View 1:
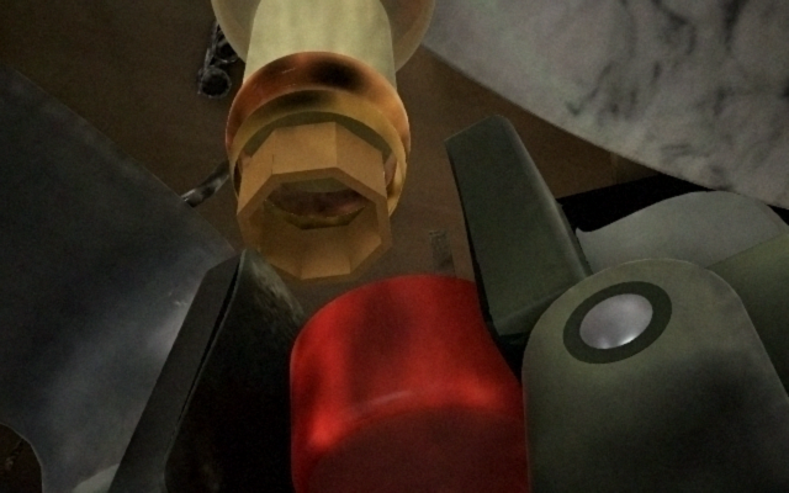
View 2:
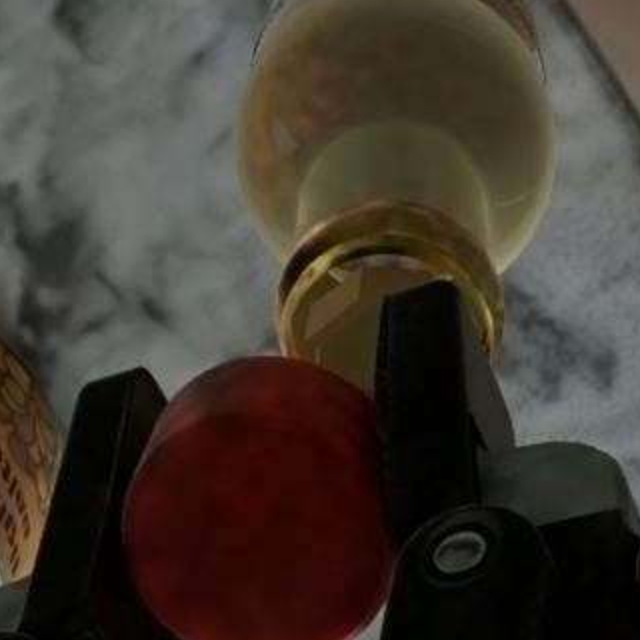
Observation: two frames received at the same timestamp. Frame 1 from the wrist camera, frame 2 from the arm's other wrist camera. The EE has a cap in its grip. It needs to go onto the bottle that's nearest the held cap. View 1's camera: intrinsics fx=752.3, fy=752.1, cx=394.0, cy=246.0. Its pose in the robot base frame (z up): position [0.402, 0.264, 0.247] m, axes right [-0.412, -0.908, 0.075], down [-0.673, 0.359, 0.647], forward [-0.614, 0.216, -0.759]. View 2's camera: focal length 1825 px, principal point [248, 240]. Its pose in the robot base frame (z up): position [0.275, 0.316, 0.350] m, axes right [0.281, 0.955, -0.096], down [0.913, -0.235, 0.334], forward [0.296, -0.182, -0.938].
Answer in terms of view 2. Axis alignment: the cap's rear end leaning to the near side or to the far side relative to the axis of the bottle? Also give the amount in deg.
Near side, 1.4°
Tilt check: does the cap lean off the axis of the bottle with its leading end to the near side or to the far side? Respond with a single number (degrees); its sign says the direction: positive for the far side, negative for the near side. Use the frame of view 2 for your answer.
1.4
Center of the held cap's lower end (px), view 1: [412, 361]
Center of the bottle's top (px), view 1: [316, 231]
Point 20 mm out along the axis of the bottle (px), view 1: [315, 352]
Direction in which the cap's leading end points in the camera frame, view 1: [-0.11, -0.66, 0.74]
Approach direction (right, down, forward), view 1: [-0.07, -0.65, 0.76]
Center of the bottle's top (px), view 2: [388, 382]
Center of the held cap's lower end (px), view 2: [276, 477]
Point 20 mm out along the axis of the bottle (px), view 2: [383, 469]
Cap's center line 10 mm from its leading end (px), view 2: [263, 526]
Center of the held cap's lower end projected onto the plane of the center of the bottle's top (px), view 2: [294, 377]
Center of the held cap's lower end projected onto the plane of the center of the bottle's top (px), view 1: [395, 219]
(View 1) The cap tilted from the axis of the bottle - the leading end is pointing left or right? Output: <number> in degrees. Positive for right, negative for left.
-1.8
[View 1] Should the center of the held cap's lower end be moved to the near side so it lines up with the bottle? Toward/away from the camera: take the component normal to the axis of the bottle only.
No
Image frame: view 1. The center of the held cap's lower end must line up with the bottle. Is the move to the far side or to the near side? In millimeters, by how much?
Far side, 1.1 mm
